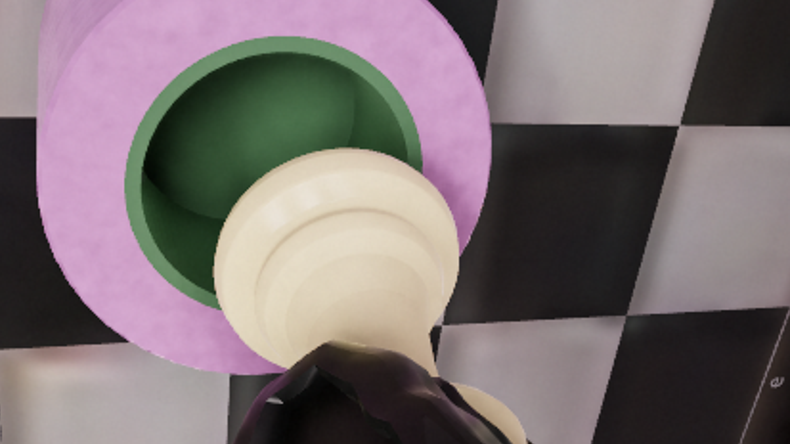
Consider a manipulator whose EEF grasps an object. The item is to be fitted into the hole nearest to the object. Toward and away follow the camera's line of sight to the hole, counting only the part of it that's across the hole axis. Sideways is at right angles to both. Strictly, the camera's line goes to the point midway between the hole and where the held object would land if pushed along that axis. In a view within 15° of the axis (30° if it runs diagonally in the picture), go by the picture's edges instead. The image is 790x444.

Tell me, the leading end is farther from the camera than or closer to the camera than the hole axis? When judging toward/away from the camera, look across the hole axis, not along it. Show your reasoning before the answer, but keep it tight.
Leading end at [334, 254], hole at [279, 186]
Gap along the axis ≈ 1.7 mm
Pushed straight in, it lands at [330, 247]
Its miss has a component of 77.4 px farther from the camera
Scale that way ≈ 8.62 px/mm
Offset = 77.4 / 8.62 = 9.0 mm
=> Farther
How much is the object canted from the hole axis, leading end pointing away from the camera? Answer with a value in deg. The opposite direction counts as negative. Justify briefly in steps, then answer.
If it were straight, the object would be seen about 31° from end-on
It's seen about 34° from end-on
Its back end leans 34 - 31 = 3° farther from the camera, so its leading end points closer to the camera
=> -3
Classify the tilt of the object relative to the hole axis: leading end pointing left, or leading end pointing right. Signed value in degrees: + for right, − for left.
4
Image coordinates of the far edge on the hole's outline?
[333, 287]
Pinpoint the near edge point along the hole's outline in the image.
[216, 68]
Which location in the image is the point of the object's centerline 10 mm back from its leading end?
[355, 308]
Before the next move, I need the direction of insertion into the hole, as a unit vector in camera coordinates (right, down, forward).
[-0.28, -0.49, 0.82]
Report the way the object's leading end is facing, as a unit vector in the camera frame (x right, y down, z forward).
[-0.23, -0.55, 0.80]
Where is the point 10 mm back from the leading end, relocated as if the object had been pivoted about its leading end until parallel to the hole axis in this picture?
[360, 302]
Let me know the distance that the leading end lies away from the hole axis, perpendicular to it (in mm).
9.1
